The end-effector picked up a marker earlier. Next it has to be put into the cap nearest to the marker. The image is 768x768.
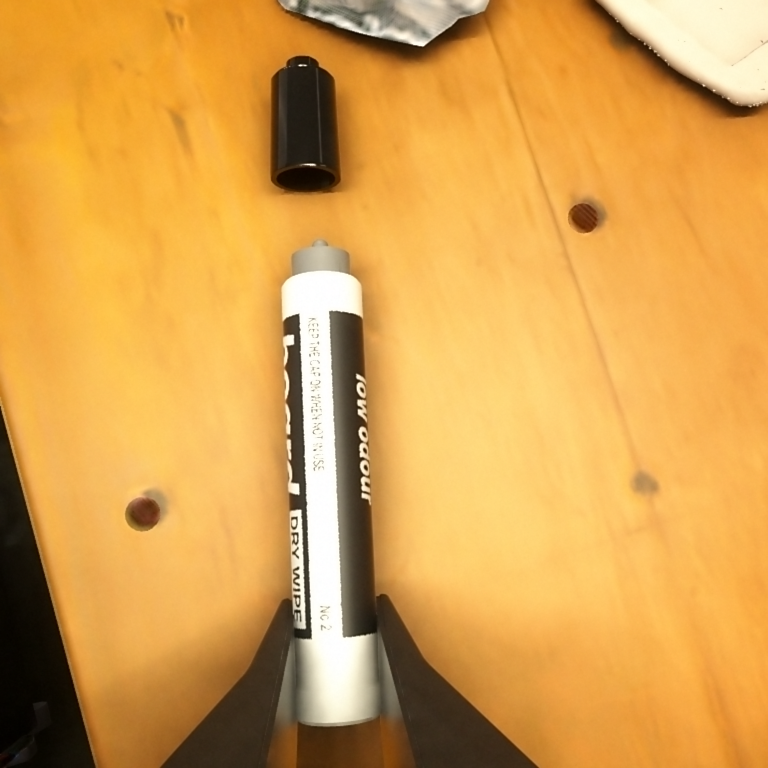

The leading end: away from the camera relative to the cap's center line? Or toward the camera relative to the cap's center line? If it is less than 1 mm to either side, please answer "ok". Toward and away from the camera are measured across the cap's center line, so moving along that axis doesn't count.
toward
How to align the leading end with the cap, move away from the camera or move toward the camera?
away
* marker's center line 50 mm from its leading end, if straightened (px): (326, 459)
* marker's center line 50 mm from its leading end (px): (328, 457)
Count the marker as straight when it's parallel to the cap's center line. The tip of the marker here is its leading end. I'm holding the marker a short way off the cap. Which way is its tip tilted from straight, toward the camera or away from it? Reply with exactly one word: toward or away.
away
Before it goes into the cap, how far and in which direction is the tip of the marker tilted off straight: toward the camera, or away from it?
4° away from the camera
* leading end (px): (319, 239)
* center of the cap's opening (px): (306, 179)
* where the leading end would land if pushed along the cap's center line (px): (317, 166)
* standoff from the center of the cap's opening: 17.3 mm
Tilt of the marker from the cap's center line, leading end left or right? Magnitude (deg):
0°
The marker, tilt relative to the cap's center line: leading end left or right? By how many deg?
0°
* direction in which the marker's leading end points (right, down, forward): [-0.05, -0.98, 0.20]
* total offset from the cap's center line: 7.9 mm
